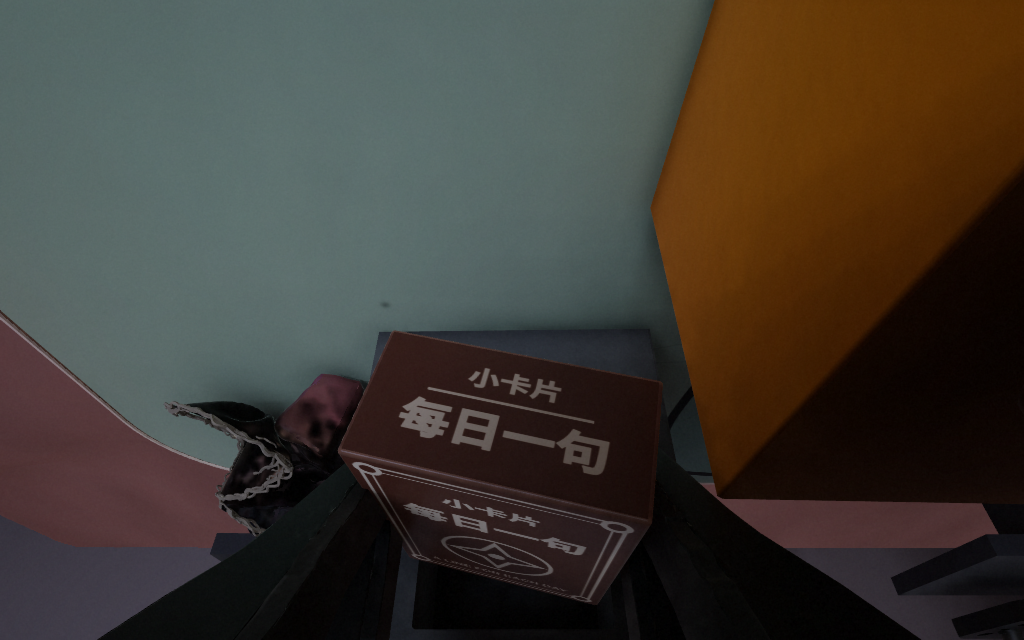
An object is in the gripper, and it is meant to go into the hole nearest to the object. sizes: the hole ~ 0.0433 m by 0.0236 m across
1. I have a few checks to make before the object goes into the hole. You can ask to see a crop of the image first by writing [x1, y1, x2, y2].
[320, 250, 710, 640]
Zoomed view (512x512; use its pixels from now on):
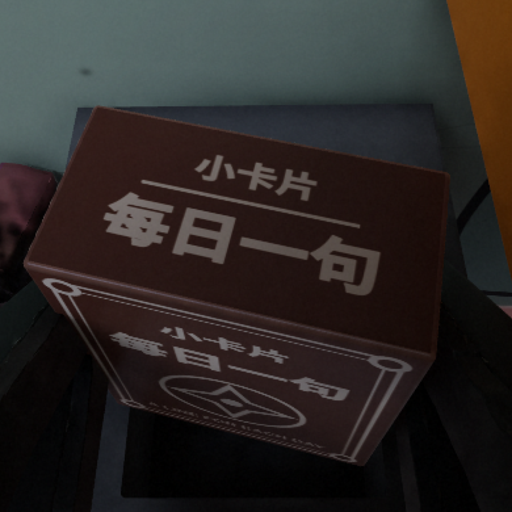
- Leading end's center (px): (251, 370)
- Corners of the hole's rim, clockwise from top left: (135, 351), (372, 350), (387, 498), (120, 498)
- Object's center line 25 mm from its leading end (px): (249, 317)
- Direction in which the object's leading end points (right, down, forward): [0.01, 0.60, 0.80]
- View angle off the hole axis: 13.8 deg
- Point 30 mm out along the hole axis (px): (248, 363)
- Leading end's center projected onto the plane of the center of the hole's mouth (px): (253, 392)
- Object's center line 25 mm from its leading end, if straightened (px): (247, 311)

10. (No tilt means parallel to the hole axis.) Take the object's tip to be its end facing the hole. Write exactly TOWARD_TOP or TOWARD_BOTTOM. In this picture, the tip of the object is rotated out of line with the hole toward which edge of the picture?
TOWARD_TOP

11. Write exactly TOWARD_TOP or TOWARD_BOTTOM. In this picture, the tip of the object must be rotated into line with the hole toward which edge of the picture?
TOWARD_BOTTOM

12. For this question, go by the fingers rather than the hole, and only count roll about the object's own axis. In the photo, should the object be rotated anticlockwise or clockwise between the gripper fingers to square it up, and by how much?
It should be rotated 13.5° anticlockwise between the fingers.

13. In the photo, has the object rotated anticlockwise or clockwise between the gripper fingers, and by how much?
It has rotated 13.5° clockwise between the fingers.

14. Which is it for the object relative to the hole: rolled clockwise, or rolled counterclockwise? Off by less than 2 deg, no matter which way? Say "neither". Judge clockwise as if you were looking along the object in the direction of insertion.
Clockwise

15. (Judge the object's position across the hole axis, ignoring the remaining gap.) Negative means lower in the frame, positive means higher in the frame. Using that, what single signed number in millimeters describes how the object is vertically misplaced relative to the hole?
+4.6 mm

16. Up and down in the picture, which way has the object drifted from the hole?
Up

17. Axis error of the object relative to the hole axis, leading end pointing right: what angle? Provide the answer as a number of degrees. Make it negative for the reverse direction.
-0.6
